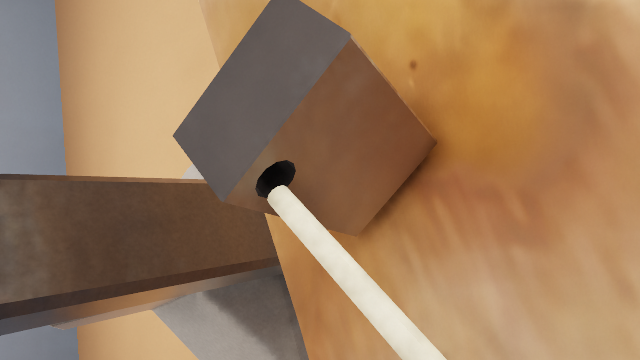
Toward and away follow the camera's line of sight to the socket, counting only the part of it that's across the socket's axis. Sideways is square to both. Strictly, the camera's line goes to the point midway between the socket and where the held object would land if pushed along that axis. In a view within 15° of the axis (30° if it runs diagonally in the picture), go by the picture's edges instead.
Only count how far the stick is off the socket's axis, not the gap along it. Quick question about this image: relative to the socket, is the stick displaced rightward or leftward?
It's displaced leftward.
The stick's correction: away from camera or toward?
Toward the camera.
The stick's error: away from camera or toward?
Away from the camera.
